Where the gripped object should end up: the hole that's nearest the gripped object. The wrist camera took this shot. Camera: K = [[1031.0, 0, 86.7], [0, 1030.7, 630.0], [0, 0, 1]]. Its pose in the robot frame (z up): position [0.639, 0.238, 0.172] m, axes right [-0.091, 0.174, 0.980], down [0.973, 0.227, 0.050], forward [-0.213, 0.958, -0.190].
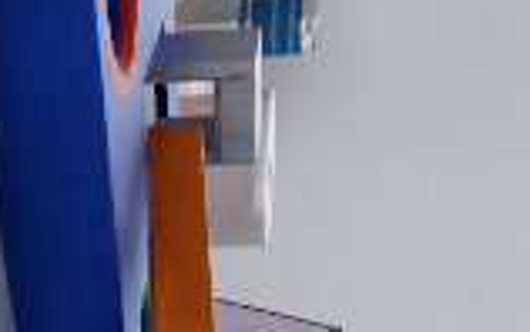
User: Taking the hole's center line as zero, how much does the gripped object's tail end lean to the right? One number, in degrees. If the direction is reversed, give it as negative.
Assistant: 14
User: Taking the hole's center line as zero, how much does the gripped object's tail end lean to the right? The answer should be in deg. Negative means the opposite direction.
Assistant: 14
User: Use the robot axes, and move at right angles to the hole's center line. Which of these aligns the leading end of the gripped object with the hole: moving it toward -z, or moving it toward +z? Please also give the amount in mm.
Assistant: -z, 0.5 mm
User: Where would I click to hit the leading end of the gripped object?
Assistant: (173, 135)
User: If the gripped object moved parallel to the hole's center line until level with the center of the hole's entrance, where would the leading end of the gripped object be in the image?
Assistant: (181, 105)
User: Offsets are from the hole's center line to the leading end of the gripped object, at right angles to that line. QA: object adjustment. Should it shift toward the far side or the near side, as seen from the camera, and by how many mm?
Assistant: Far side, 1.7 mm
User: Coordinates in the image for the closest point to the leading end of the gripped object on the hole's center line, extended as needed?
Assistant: (170, 147)
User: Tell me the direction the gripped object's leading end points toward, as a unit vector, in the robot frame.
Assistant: [-0.99, 0.06, -0.11]
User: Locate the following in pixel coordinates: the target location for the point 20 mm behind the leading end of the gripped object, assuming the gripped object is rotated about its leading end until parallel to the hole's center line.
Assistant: (156, 194)
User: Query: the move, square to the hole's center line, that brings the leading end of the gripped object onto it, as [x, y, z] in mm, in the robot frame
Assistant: [0.8, 1.4, -0.5]
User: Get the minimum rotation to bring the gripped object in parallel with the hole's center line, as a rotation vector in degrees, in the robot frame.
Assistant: [3, 6, -27]
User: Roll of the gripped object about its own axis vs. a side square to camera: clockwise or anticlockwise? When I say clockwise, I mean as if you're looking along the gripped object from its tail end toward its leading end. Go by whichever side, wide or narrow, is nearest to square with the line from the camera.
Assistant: clockwise
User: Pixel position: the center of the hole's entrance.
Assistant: (178, 116)
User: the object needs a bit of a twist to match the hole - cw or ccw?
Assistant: ccw
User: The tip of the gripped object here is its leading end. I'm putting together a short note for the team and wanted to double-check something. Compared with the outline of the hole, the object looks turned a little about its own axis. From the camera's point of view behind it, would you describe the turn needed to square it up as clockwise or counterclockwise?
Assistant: Counterclockwise
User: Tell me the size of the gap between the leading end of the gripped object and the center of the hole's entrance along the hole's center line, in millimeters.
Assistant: 11.8 mm
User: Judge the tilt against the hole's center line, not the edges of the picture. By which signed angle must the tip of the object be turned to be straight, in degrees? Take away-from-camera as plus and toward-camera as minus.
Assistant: +24°
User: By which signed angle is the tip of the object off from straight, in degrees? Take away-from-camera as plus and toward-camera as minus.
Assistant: -24°
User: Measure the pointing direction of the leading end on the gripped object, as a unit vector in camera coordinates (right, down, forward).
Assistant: [0.00, -0.96, 0.29]
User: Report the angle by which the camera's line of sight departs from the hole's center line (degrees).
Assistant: 21°
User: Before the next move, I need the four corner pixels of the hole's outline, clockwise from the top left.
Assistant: (141, 85), (214, 81), (215, 147), (145, 149)
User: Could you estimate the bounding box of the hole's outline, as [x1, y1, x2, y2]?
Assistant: [141, 81, 215, 149]
